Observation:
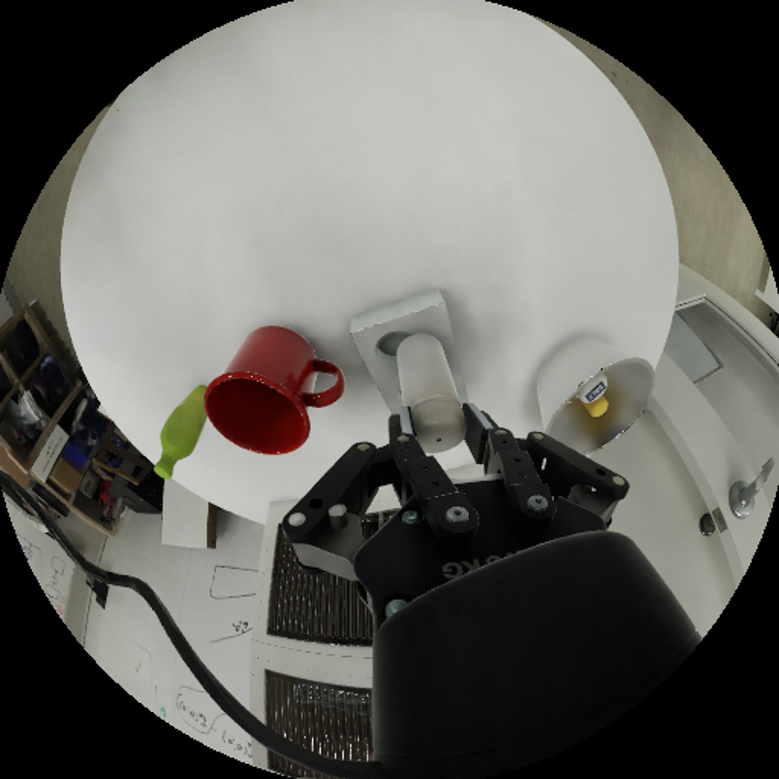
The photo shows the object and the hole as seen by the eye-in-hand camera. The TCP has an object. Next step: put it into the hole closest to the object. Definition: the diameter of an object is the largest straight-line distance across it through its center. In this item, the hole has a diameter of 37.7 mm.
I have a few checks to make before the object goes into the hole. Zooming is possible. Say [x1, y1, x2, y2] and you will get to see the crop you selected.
[350, 320, 510, 480]
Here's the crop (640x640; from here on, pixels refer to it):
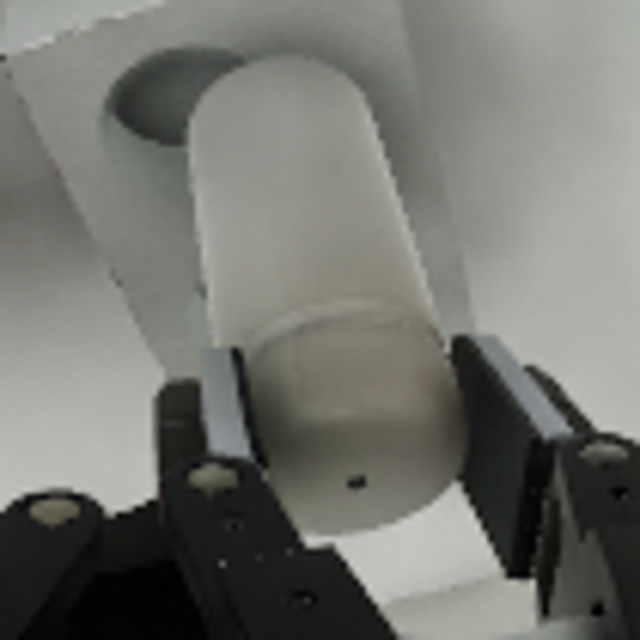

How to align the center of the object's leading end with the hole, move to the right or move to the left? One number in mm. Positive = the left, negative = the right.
16.9

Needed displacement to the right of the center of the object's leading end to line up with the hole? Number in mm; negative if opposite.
-16.9

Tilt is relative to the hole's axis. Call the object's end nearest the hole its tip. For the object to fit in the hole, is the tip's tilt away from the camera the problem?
No

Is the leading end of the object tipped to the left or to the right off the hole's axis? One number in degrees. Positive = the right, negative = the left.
0

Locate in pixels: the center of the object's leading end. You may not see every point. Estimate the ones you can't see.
(277, 126)

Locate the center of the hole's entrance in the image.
(192, 126)

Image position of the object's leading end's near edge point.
(266, 53)

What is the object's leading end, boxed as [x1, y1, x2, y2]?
[188, 52, 364, 194]

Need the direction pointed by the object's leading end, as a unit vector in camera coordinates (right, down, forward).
[-0.06, -0.71, 0.70]

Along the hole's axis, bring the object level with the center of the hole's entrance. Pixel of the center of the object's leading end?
(276, 122)

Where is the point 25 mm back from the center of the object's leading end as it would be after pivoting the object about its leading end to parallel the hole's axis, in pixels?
(294, 201)
